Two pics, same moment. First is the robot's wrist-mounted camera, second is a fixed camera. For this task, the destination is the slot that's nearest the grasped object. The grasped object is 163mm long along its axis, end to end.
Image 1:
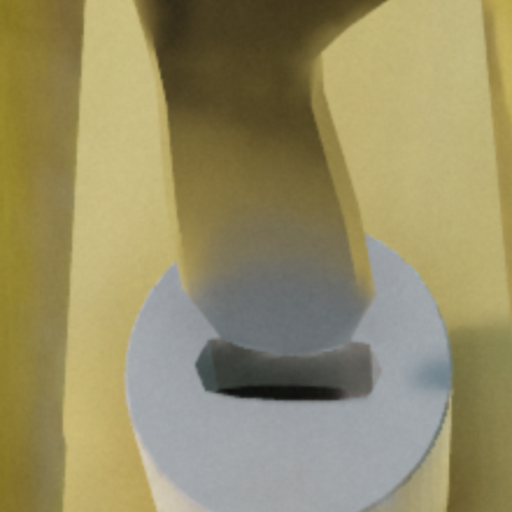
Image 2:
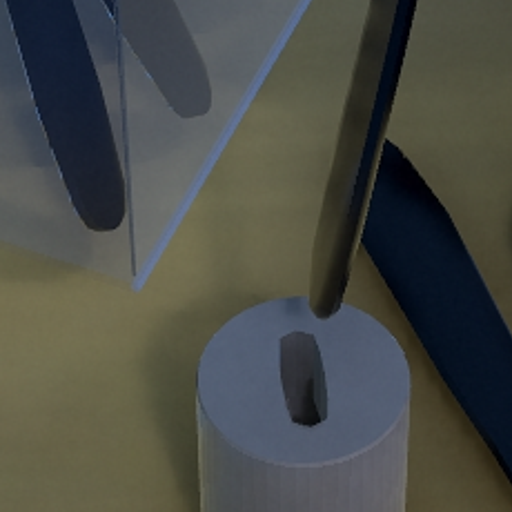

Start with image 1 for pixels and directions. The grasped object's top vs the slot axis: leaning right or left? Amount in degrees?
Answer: right, 1 degree
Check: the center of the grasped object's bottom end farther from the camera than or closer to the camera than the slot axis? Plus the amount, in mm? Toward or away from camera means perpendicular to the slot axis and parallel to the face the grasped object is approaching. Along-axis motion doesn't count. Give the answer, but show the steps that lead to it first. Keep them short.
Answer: Image 1: leading end at [285, 338], slot at [288, 367]
Image 2: leading end at [319, 305], slot at [303, 378]
Let g be the gap along the axis, d the offset away from image 1's camera, and s the offset to the right in image 1
s ≈ 0.1 mm
In image 1 it looks 2.3 mm out along the axis: 0.31 g + 0.95 d = 2.3
In image 2 it looks 9.0 mm out along the axis: 0.61 g - 0.23 d + 0.76 s = 9.0
Solving: g = 13.8 mm, d = -2.1 mm
Answer: closer, 2.1 mm
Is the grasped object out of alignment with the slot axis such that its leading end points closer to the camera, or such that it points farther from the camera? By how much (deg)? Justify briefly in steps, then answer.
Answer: If it were straight, the grasped object would be seen about 19° from end-on
It's seen about 10° from end-on
Its top leans 19 - 10 = 9° closer to the camera, so its leading end points farther from the camera
Answer: farther, 9 degrees
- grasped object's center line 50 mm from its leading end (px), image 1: [280, 201]
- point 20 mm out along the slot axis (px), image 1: [278, 285]
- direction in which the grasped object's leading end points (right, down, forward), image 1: [-0.02, 0.34, 0.94]
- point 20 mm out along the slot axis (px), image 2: [303, 278]
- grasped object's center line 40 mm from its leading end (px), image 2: [373, 74]
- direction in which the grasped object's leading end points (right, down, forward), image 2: [-0.14, 0.66, 0.73]
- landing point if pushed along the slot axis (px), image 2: [319, 373]
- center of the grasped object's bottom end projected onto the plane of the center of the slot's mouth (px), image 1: [292, 392]
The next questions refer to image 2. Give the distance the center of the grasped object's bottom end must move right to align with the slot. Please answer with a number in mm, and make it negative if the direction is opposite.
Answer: -2.0
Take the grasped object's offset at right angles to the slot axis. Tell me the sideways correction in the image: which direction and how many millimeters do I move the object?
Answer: Left, 2.0 mm
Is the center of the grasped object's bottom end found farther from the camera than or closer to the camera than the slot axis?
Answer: farther
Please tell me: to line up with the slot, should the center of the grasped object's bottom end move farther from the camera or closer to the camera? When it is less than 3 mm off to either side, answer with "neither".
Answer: neither
